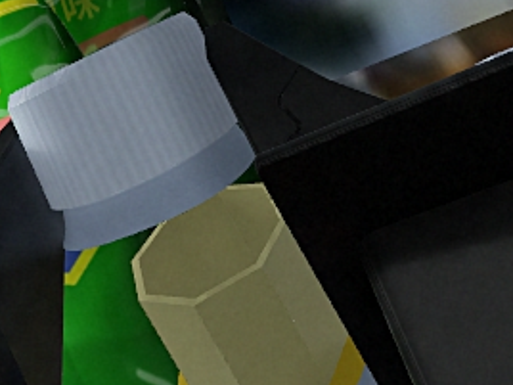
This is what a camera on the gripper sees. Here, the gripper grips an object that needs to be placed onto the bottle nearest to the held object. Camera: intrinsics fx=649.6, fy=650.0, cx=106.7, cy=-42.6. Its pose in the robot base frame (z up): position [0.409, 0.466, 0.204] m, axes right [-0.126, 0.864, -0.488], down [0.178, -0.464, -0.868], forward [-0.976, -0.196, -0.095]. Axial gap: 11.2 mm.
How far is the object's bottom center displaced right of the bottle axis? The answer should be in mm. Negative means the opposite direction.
-2.6
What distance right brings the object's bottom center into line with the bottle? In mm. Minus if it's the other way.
2.6
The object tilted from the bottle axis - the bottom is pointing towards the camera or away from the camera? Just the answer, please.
Towards
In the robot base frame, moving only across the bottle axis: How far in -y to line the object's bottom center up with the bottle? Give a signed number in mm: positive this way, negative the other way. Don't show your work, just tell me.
-2.6
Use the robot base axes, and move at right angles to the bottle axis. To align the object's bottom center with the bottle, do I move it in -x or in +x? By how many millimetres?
-x, 0.3 mm
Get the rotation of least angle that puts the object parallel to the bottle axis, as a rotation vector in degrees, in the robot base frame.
[1, 14, 0]
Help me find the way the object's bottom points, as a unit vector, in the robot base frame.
[0.24, -0.02, -0.97]
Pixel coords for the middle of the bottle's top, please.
(206, 238)
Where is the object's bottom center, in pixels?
(162, 191)
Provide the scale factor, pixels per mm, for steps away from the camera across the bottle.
3.1
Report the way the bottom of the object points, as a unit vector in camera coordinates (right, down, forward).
[0.43, 0.89, -0.14]
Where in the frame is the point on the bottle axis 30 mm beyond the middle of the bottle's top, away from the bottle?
(123, 93)
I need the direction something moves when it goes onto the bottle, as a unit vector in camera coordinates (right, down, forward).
[0.49, 0.87, 0.10]
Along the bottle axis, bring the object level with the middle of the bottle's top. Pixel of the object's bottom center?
(193, 245)
